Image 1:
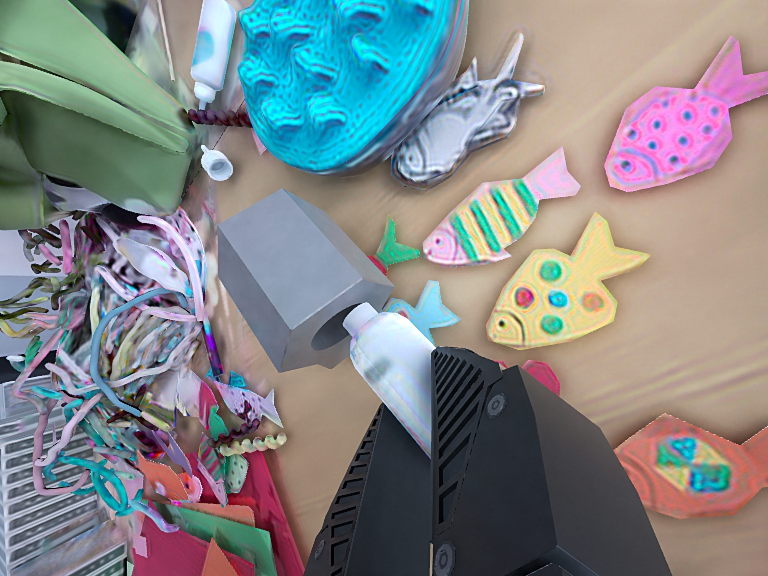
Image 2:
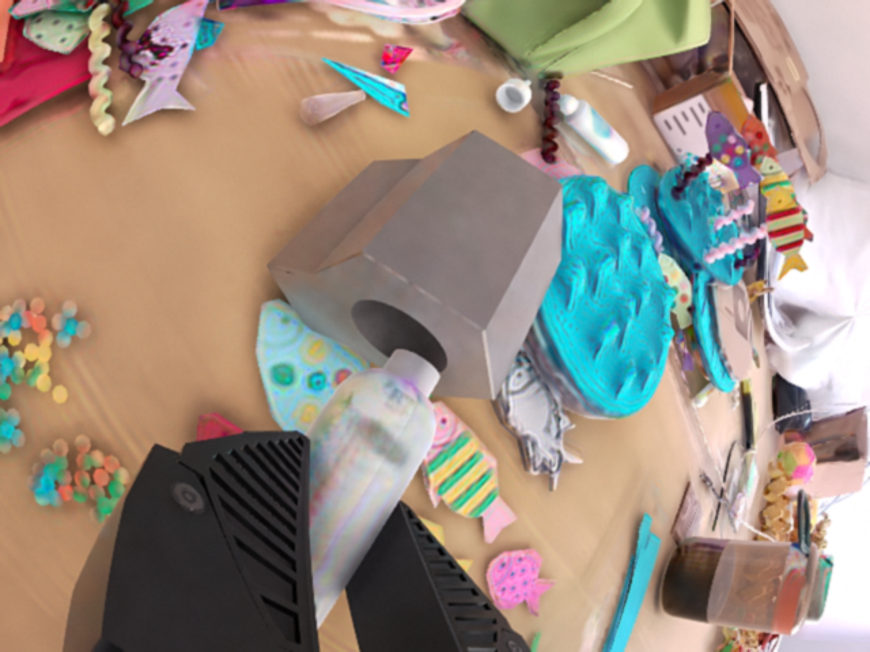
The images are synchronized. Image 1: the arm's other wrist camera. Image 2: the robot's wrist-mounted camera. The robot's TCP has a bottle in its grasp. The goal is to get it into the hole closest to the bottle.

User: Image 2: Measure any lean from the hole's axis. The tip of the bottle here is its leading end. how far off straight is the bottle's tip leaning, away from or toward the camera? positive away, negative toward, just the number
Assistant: -3°
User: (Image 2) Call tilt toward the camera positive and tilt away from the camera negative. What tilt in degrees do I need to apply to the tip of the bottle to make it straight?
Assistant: -3°
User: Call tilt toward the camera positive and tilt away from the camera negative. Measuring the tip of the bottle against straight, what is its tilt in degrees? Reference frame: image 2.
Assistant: +3°
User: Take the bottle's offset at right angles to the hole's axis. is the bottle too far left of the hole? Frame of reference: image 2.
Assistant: no
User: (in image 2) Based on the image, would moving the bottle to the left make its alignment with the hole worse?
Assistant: No
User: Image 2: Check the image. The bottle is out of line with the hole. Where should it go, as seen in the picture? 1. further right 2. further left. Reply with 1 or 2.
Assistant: 2
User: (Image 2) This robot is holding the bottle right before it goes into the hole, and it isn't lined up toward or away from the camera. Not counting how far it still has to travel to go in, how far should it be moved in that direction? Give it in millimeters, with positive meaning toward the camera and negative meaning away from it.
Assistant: +4.8 mm
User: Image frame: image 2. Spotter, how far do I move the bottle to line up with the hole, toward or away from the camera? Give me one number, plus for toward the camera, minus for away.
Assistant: +4.8 mm
